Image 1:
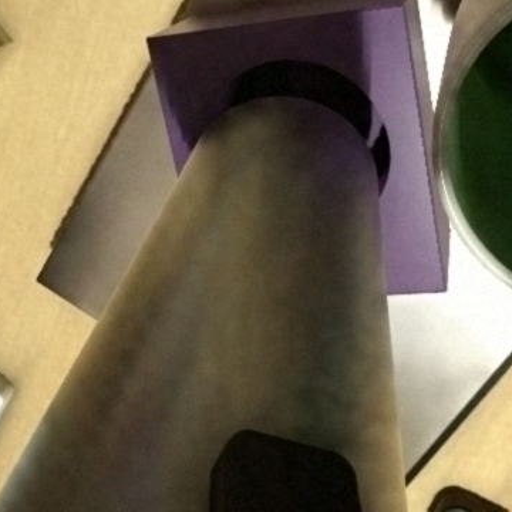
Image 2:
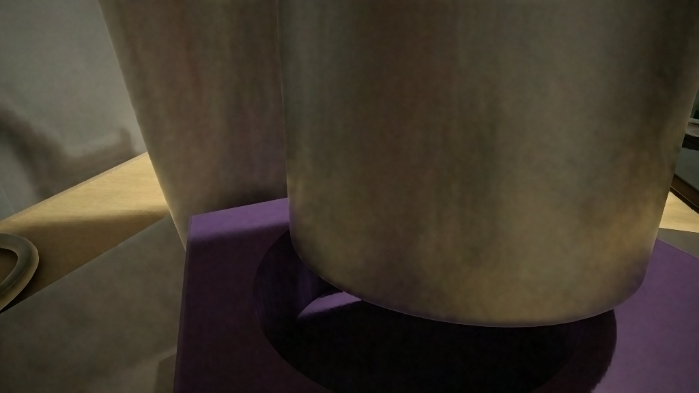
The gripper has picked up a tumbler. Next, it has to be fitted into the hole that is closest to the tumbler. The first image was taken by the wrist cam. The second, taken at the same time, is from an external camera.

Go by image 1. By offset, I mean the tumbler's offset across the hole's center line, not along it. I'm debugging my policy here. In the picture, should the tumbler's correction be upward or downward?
Upward
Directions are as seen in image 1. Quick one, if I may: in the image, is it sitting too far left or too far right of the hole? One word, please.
left
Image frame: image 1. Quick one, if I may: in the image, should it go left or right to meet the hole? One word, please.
right
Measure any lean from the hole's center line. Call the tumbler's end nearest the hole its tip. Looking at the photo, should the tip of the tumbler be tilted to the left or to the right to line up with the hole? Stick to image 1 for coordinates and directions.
To the right.
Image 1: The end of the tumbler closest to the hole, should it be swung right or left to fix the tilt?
It should be swung right.
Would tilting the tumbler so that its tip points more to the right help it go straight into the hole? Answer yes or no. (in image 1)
yes
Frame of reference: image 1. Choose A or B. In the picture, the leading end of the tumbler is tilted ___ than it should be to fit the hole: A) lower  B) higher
B
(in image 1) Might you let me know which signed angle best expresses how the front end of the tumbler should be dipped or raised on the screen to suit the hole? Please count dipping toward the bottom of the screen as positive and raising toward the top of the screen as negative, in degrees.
+4°
